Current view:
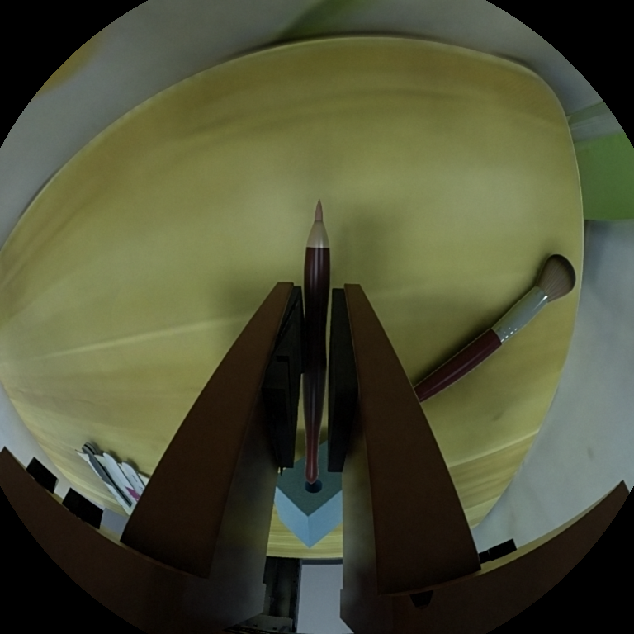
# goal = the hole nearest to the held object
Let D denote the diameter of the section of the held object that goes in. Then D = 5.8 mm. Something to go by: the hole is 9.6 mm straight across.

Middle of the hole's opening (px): [313, 485]
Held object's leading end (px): [311, 483]
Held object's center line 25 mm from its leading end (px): [312, 448]
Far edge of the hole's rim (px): [313, 478]
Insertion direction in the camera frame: [-0.01, 0.93, 0.36]
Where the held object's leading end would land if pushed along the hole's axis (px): [311, 500]

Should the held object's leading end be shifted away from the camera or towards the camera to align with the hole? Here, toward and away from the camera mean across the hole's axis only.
Away

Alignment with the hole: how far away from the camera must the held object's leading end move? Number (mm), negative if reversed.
+9.0

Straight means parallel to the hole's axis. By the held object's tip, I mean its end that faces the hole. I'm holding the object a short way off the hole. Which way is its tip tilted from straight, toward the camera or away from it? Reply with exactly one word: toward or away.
toward

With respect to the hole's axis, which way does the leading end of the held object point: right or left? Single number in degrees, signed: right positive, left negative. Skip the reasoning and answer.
-1
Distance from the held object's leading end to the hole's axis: 9.0 mm
